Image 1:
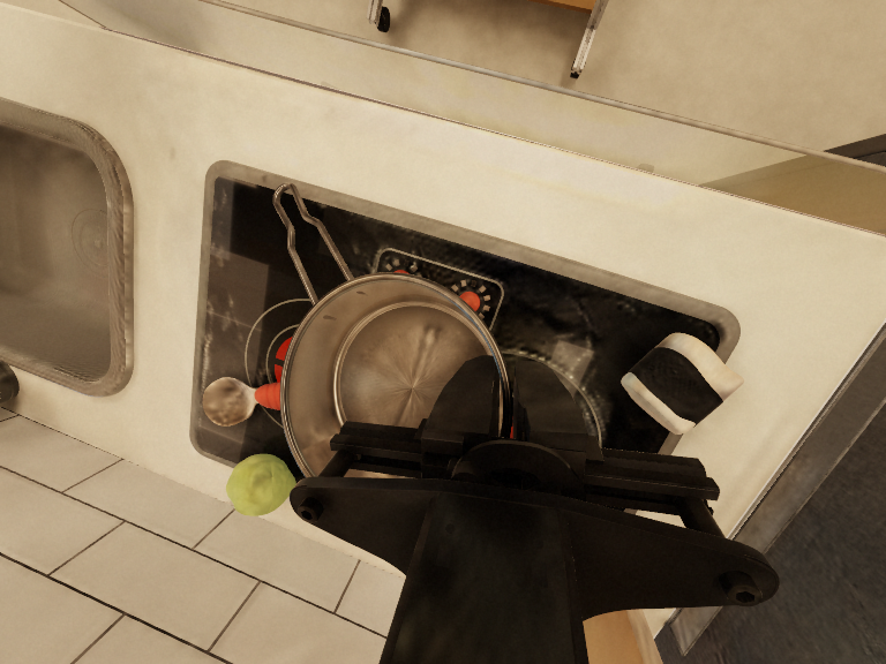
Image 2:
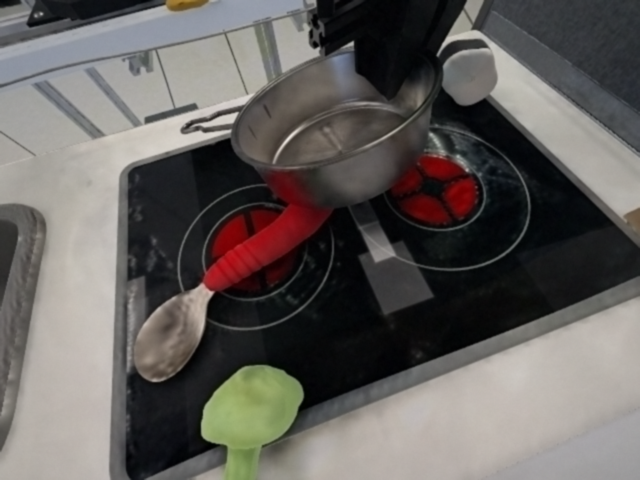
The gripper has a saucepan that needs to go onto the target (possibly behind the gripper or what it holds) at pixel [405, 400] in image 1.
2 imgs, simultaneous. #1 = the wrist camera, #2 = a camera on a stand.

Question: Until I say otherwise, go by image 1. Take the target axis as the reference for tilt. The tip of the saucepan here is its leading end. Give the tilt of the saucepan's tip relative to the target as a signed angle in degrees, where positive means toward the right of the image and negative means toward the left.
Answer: +5°

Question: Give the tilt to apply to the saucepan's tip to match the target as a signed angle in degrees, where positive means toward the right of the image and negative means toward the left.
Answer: -5°

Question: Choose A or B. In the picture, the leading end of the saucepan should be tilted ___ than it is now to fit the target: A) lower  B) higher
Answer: B

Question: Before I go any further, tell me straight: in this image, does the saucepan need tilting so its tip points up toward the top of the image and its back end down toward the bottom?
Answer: Yes

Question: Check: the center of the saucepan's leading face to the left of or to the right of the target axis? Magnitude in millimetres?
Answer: 11.6 mm right

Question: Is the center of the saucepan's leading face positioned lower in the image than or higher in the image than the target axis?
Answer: higher

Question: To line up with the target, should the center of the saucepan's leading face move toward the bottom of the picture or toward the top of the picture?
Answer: down
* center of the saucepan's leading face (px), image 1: (413, 387)
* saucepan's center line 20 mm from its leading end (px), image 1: (396, 394)
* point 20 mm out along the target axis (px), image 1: (394, 417)
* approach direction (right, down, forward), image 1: [0.19, -0.24, 0.95]
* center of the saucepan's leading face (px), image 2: (340, 151)
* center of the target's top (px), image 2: (344, 208)
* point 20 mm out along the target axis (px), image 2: (345, 188)
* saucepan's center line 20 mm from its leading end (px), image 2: (331, 118)
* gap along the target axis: 24.3 mm
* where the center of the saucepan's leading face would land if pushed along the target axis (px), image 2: (340, 179)
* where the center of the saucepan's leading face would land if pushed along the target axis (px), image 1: (425, 370)

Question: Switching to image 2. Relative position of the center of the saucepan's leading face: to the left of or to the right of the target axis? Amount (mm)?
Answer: 3.0 mm left

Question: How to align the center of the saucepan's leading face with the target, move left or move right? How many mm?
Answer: 3.0 mm right
